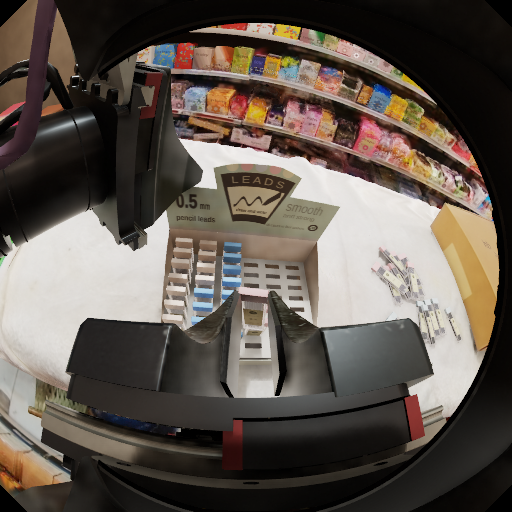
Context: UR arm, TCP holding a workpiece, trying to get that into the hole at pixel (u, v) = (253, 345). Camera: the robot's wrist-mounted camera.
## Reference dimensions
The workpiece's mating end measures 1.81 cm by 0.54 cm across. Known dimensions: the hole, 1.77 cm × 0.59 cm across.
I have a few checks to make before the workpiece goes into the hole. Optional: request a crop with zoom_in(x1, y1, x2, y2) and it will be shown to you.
zoom_in(210, 270, 310, 370)
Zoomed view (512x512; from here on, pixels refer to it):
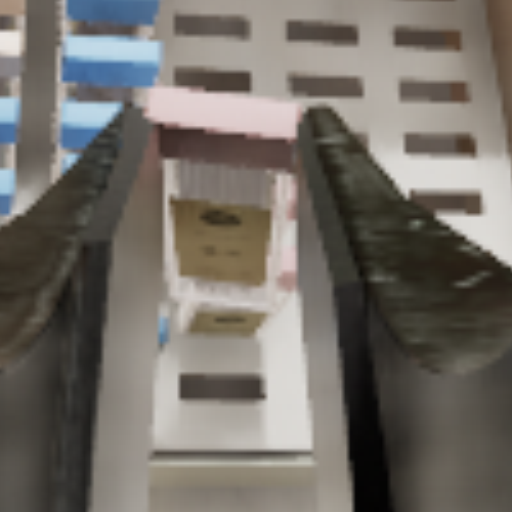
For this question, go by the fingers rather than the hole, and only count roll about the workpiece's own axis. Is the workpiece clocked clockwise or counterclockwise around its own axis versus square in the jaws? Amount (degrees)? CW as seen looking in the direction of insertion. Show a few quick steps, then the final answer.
Across its leading end, its midline runs from (172, 285) to (275, 299)
Square in the fingers, that would run from (171, 292) to (276, 291)
So it's rolled about 8° clockwise
So: clockwise, 8°
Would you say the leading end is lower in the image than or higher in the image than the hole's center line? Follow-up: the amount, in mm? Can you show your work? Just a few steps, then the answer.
Leading end at (223, 292), hole at (222, 388)
Gap along the axis ≈ 39.1 mm
Pushed straight in, it lands at (190, 348)
Its miss has a component of 38.0 px up in the image
Scale that way ≈ 4.73 px/mm
Offset = 38.0 / 4.73 = 8.0 mm
So: higher, 8.0 mm
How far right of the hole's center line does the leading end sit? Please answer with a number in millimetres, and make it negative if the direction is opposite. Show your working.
Leading end at (223, 292), hole at (222, 388)
Gap along the axis ≈ 39.1 mm
Pushed straight in, it lands at (190, 348)
Its miss has a component of 31.9 px left
Scale that way ≈ 4.92 px/mm
Offset = 31.9 / 4.92 = 6.5 mm
So: -6.5
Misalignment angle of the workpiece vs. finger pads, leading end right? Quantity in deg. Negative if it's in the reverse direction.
0
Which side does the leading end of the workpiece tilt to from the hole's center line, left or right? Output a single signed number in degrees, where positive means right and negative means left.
10
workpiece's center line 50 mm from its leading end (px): (223, 185)
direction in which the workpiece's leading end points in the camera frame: [-0.01, 0.56, 0.83]
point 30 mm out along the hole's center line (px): (250, 351)
